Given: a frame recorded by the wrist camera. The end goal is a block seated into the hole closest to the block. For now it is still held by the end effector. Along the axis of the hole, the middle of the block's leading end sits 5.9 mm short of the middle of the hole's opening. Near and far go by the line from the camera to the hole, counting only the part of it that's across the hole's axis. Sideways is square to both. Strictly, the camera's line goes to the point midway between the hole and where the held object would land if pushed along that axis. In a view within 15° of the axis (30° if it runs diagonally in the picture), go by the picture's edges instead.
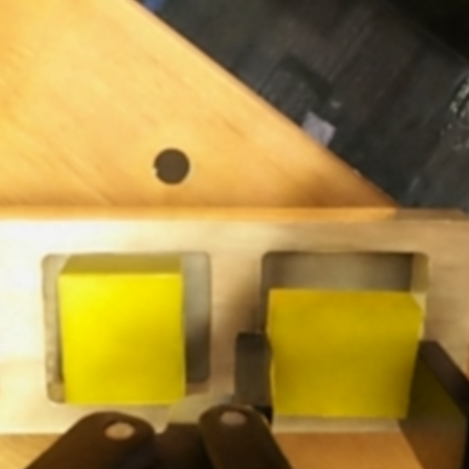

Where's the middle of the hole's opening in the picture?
(340, 329)
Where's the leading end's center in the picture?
(334, 343)
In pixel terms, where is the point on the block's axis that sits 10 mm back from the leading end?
(341, 362)
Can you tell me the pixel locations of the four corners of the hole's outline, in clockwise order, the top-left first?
(260, 250), (430, 251), (416, 403), (255, 403)
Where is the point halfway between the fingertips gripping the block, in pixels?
(332, 368)
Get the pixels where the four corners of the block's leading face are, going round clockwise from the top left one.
(267, 287), (410, 291), (398, 395), (261, 391)
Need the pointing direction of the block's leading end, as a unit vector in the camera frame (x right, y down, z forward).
[0.01, -0.31, 0.95]
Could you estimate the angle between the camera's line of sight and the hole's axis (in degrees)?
23°
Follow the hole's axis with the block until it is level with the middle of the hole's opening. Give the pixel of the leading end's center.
(329, 333)
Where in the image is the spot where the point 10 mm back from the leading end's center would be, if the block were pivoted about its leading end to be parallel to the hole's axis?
(343, 360)
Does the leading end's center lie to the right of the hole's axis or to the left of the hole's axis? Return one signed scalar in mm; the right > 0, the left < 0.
-2.8
